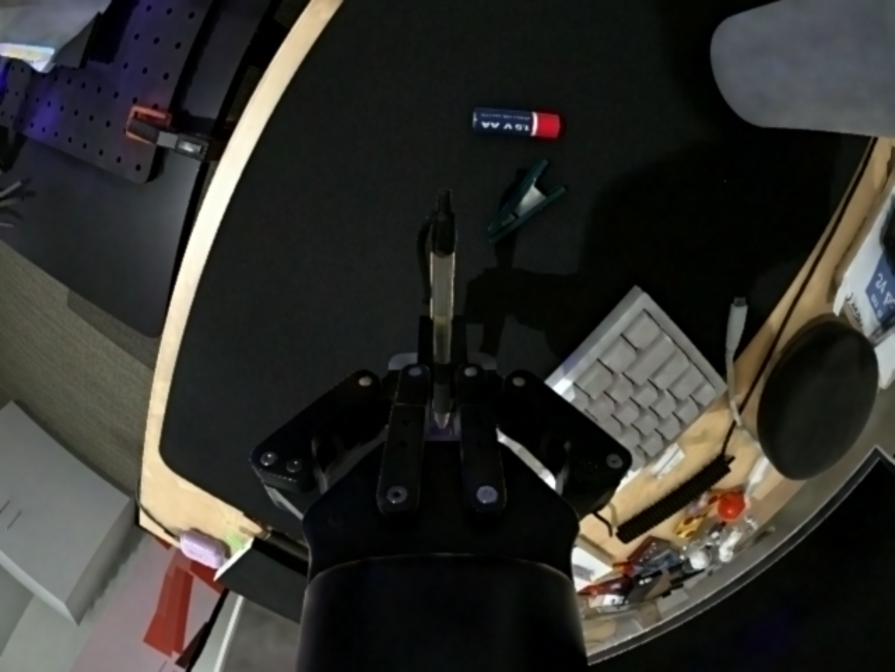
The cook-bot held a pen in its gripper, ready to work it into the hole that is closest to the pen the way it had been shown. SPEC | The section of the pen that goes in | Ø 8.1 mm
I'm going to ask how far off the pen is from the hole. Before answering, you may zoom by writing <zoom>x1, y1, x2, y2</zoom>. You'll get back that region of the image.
<zoom>370, 320, 510, 460</zoom>
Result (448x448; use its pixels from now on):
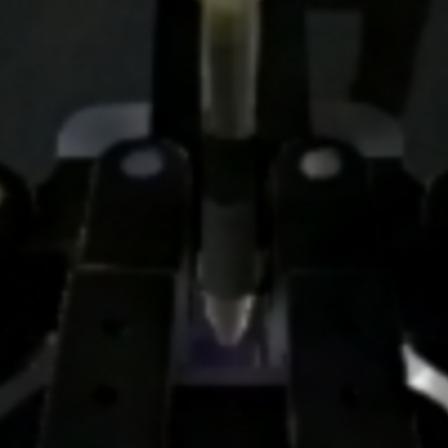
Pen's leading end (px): (228, 338)
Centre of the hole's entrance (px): (210, 353)
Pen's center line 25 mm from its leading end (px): (228, 249)
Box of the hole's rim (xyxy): [183, 337, 237, 370]
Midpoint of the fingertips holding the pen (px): (230, 39)
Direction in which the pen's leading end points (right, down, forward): [-0.01, 0.79, 0.62]
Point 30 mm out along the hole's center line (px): (210, 219)
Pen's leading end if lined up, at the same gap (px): (210, 347)
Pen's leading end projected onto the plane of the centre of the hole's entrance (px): (228, 344)

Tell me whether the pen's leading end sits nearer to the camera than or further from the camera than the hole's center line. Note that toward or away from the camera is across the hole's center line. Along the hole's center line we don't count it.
Further

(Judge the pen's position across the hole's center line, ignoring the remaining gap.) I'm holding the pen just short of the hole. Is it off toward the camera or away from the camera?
It's off away from the camera.

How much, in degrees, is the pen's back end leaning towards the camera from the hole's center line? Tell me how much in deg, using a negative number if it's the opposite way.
13

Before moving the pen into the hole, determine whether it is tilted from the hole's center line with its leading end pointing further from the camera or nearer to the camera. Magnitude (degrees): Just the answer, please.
13° further
